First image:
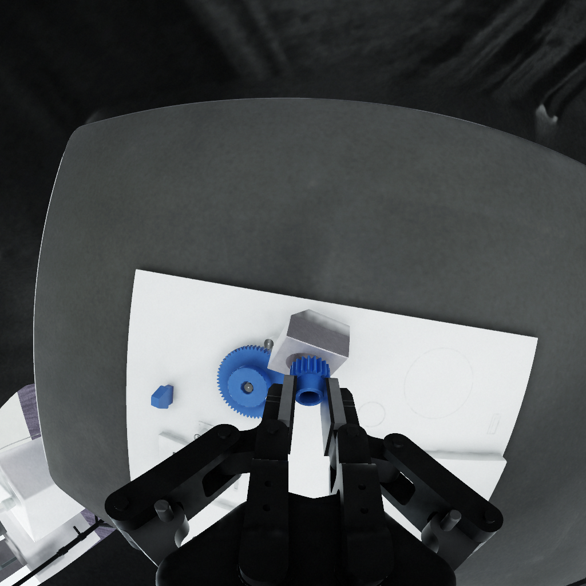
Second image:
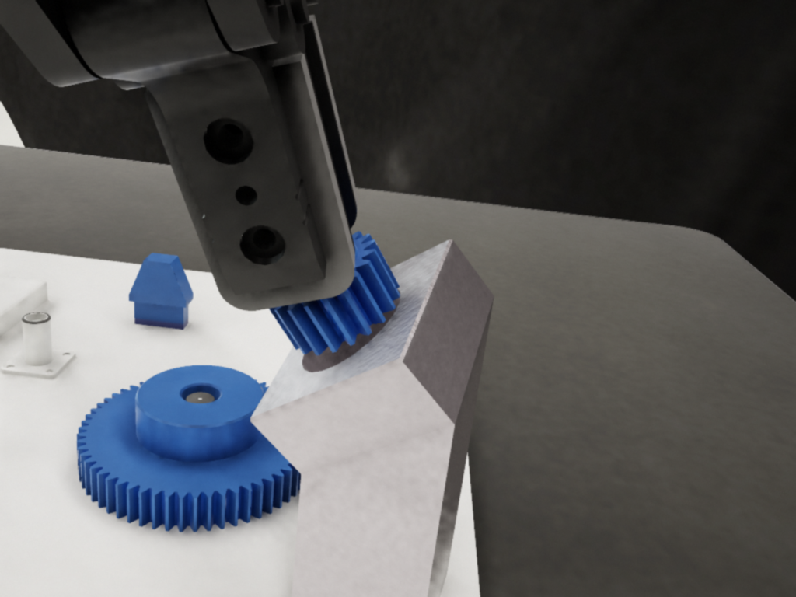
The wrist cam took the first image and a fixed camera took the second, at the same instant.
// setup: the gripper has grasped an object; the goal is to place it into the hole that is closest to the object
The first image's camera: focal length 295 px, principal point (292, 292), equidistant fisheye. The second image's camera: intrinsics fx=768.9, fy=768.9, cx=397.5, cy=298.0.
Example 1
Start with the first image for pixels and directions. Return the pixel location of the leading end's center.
(309, 369)

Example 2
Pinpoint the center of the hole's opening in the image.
(305, 364)

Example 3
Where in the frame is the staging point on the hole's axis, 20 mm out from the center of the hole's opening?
(300, 394)

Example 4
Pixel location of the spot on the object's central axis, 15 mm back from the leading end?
(309, 389)

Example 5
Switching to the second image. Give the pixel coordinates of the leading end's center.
(345, 313)

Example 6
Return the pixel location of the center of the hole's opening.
(350, 327)

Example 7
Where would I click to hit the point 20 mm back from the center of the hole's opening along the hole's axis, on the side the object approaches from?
(283, 248)

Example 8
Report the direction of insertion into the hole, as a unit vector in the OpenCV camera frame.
[0.58, 0.73, 0.35]

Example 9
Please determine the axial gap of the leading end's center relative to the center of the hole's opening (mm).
4.1

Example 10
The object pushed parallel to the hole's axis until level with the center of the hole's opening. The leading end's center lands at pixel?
(358, 329)

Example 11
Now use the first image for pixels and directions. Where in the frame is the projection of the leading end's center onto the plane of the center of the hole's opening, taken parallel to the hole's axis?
(310, 363)

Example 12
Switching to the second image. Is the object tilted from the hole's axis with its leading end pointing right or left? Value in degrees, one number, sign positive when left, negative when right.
7

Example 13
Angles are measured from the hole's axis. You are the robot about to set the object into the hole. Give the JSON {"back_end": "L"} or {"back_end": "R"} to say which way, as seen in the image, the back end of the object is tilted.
{"back_end": "R"}

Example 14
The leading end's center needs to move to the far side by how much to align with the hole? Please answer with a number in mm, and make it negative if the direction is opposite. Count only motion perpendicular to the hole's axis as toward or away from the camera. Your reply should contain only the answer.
3.5

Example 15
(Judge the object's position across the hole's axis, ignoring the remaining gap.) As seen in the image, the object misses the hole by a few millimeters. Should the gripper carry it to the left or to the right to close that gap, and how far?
To the left, 1.0 mm

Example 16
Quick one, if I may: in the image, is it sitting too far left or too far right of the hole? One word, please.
right

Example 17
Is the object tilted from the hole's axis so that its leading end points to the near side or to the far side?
far side

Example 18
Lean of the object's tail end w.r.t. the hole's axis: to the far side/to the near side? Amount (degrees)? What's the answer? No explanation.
10° to the near side

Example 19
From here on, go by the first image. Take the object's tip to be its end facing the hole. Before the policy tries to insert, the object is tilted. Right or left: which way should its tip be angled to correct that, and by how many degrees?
Right, 6 degrees

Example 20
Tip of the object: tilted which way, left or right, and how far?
6° to the left
